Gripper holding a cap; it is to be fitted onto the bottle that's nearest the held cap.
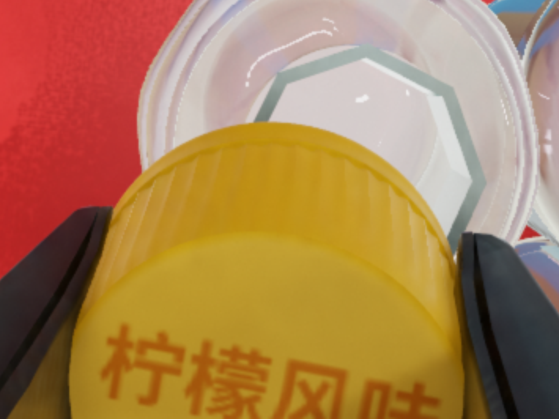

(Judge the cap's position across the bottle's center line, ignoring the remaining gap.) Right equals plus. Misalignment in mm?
-9 mm

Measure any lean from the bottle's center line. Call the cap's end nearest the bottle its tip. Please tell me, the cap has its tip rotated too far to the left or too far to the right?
Too far to the right.

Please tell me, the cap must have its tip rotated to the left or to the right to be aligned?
To the left.

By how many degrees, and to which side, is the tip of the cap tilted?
2° to the right

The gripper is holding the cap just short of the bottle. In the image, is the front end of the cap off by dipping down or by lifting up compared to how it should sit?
up

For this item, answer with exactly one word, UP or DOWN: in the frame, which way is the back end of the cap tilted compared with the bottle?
DOWN

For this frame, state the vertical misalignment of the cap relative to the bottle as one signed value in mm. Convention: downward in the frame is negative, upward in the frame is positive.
-9 mm
